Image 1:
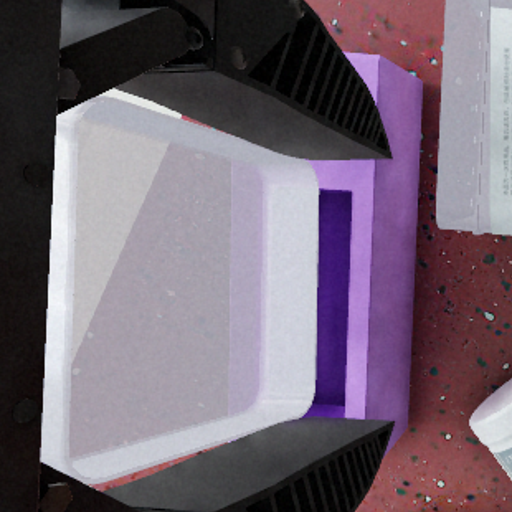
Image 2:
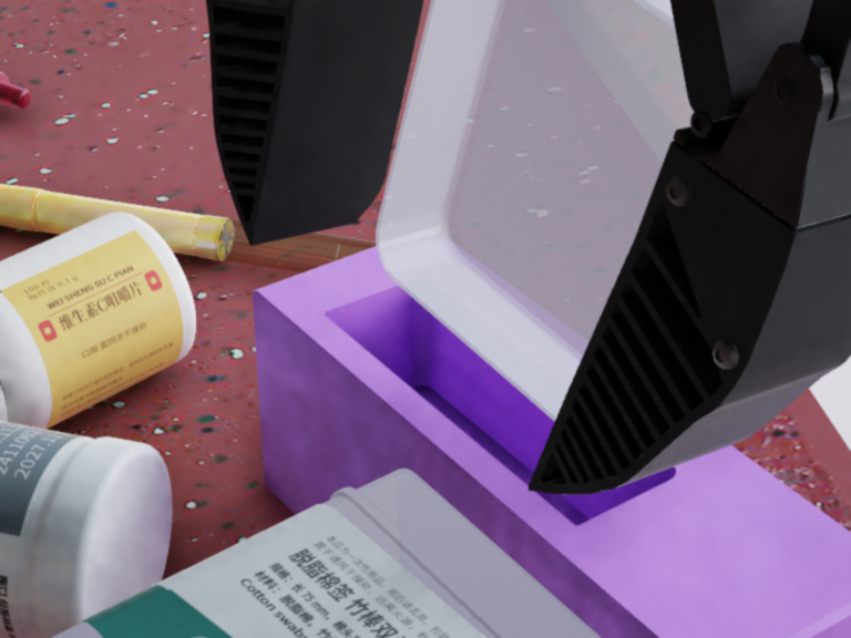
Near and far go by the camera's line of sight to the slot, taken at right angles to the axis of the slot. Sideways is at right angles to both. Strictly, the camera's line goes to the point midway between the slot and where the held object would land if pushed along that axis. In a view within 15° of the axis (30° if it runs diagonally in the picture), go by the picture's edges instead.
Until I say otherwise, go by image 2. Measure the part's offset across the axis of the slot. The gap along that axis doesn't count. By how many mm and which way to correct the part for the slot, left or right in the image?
6.5 mm left

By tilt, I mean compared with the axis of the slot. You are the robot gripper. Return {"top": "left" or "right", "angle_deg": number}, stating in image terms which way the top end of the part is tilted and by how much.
{"top": "right", "angle_deg": 13}

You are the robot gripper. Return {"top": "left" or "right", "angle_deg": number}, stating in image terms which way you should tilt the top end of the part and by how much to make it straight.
{"top": "left", "angle_deg": 13}

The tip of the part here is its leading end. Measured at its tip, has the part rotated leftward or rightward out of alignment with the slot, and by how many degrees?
Leftward, 13°

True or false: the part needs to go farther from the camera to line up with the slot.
True

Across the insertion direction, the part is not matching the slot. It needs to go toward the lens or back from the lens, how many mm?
Back from the lens, 7.2 mm.

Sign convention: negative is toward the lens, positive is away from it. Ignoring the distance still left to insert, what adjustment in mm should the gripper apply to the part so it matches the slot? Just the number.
7.2

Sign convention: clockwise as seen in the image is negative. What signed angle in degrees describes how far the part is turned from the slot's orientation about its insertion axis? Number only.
5

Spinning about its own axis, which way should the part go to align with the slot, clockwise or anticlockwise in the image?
It should go clockwise.

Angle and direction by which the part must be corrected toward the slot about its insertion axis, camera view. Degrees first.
5° clockwise
